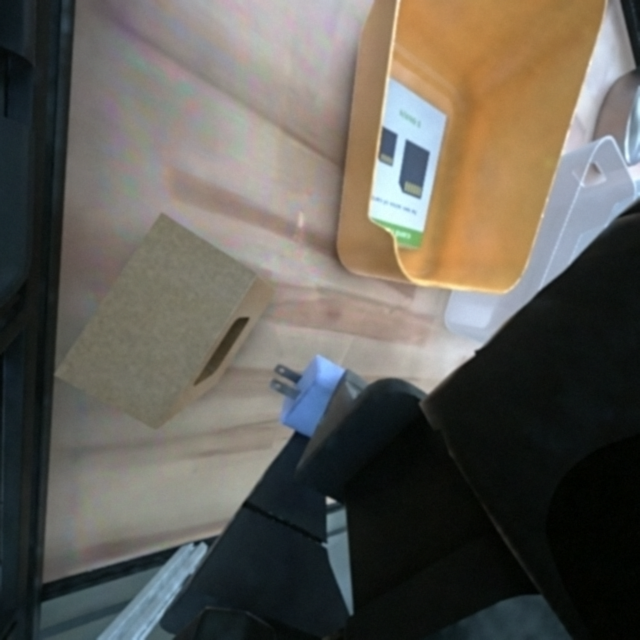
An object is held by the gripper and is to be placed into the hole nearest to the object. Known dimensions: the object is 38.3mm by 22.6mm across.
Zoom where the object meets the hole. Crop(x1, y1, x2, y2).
crop(140, 280, 380, 520)
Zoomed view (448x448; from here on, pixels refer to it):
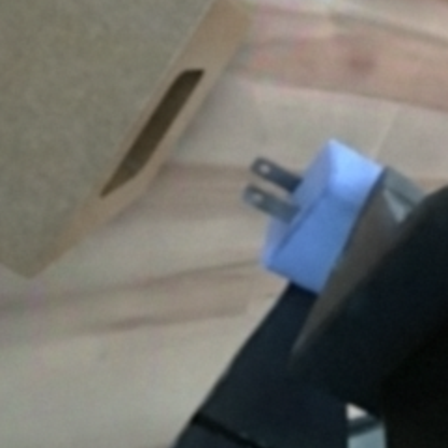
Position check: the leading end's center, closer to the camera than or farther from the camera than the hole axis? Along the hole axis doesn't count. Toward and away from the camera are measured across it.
Closer
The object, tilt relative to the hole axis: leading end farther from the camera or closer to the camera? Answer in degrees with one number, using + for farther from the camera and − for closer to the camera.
-8
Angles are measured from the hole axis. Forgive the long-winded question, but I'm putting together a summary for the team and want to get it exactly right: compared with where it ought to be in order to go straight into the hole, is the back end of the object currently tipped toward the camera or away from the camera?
Away
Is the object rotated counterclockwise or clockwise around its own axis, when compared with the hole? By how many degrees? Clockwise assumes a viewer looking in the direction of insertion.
Counterclockwise, 17°
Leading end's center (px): (249,175)
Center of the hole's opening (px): (157,127)
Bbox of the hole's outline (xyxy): [93, 68, 208, 204]
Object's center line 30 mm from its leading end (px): (335,220)
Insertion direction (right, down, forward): [-0.84, -0.54, -0.08]
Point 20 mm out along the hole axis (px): (218,164)
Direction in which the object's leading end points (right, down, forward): [-0.82, -0.52, -0.23]
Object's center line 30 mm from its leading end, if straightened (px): (337,227)
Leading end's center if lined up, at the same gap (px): (245,180)
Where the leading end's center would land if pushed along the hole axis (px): (159,121)
